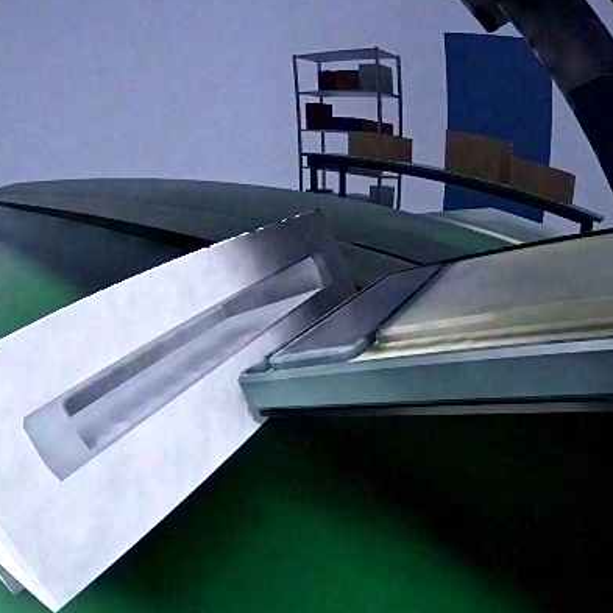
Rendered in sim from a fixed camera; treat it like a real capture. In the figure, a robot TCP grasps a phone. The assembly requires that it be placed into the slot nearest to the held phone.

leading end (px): (333, 326)
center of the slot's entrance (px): (235, 322)
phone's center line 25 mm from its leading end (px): (427, 310)
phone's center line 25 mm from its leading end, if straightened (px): (429, 305)

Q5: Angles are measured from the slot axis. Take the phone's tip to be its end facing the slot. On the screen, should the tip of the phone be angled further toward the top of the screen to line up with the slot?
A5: No

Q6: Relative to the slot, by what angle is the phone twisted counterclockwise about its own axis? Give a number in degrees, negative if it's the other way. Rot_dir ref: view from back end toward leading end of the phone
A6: -2

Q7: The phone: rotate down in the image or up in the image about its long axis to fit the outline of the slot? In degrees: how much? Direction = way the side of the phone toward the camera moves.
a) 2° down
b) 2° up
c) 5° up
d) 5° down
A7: a

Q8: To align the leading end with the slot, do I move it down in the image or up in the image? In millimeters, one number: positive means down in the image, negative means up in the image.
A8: -6.3

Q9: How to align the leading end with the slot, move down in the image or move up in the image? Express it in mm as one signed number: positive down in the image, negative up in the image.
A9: -6.3

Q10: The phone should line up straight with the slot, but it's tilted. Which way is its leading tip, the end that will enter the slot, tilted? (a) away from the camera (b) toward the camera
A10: a

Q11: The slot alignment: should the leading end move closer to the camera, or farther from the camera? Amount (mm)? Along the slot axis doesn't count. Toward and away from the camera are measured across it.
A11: 30.8 mm closer

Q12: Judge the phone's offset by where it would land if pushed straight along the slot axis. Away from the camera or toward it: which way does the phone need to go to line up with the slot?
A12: toward
